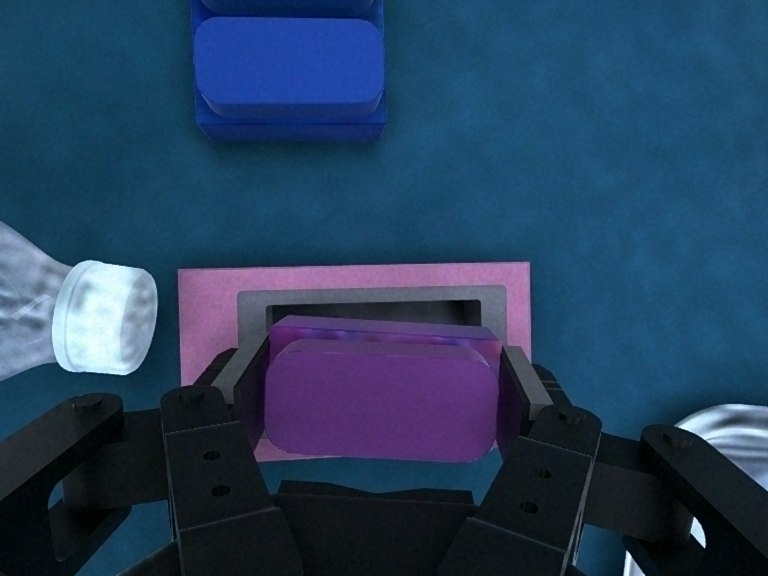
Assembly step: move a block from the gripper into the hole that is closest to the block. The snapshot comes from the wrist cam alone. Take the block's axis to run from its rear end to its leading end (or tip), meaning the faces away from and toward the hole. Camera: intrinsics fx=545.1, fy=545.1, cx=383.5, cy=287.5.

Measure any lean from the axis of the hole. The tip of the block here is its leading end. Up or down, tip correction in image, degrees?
Down 4.4°
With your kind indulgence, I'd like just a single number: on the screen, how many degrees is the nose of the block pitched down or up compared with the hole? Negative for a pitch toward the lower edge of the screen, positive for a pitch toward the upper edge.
+4.4°
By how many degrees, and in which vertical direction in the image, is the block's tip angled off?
4.4° up
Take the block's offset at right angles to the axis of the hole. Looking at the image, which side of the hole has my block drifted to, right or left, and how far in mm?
Right, 2.0 mm
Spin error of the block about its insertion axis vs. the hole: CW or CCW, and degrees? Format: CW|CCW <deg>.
CW 4.5
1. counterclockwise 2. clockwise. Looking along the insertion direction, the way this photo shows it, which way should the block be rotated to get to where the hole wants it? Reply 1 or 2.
1
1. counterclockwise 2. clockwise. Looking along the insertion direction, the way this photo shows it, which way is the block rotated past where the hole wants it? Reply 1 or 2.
2
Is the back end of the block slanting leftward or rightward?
It slants leftward.
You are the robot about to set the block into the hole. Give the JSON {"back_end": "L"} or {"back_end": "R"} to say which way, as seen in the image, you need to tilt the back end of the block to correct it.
{"back_end": "R"}
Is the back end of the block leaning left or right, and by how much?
Left, 7.0°
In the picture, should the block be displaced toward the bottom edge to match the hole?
No
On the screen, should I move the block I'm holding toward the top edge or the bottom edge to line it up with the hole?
top
